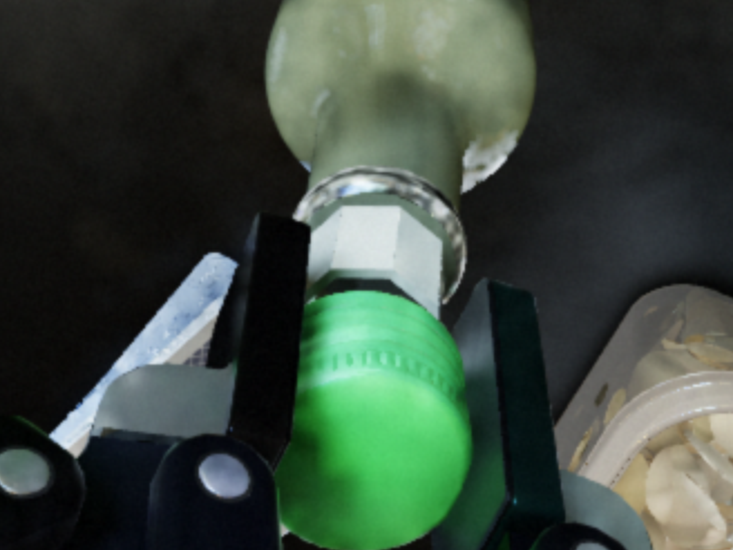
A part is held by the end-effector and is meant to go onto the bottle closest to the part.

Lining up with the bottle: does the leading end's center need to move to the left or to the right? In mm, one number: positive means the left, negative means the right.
0
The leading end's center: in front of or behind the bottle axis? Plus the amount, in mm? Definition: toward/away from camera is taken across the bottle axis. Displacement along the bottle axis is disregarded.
0 mm
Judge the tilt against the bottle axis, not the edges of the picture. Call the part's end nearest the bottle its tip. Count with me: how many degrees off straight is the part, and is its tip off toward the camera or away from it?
5 degrees, away from the camera.
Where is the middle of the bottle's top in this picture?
[365, 330]
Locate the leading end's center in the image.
[358, 373]
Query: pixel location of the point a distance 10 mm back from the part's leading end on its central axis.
[361, 426]
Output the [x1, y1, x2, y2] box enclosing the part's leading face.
[256, 284, 460, 458]
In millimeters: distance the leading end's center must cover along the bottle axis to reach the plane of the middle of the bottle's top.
8 mm
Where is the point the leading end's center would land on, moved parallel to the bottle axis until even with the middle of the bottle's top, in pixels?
[364, 329]
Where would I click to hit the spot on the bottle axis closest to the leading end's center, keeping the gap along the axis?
[359, 374]
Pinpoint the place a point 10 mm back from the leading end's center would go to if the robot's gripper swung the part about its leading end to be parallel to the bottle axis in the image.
[350, 431]
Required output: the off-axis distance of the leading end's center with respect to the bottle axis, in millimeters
0
